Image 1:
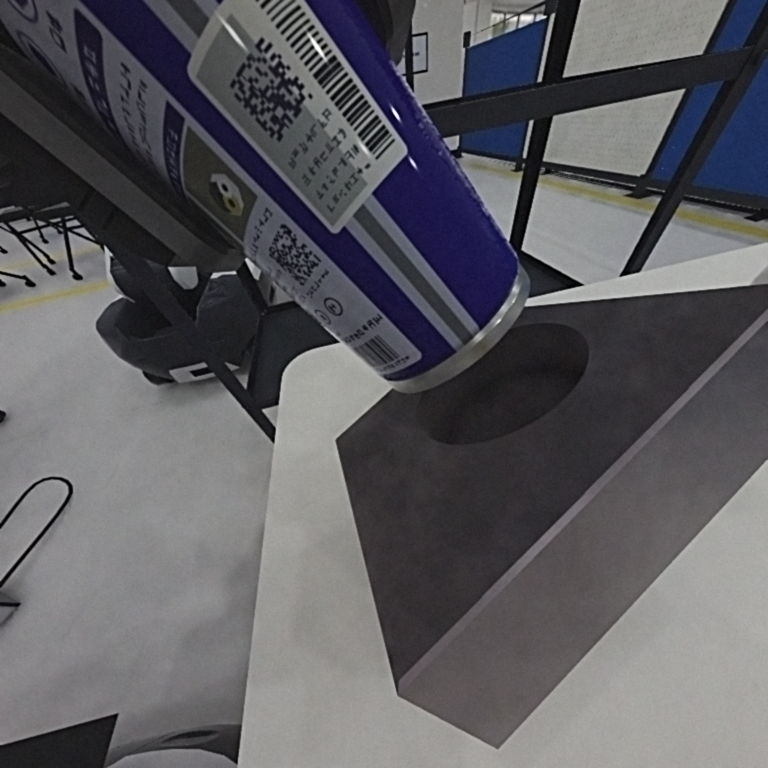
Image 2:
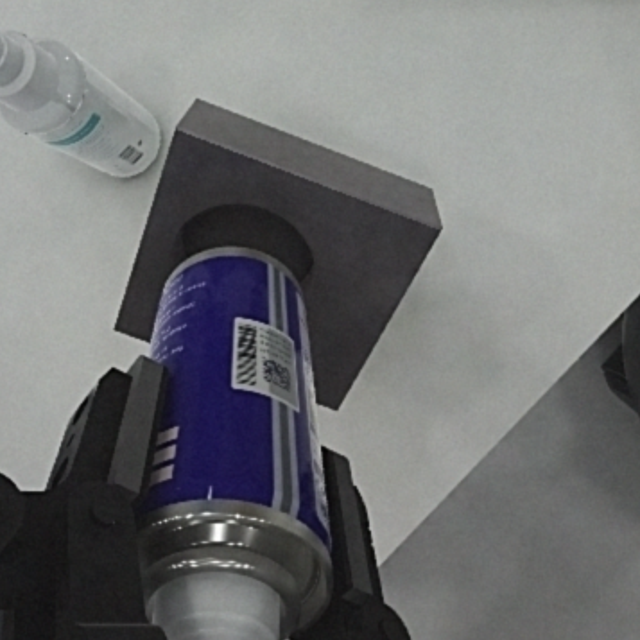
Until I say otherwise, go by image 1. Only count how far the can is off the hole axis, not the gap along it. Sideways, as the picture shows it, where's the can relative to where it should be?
Too far left
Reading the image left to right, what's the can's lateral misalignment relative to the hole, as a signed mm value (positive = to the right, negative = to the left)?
-2 mm
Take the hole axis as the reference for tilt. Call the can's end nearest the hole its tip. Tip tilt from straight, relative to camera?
4° away from the camera.
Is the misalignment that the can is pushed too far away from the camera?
Yes
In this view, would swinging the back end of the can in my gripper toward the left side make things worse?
Yes
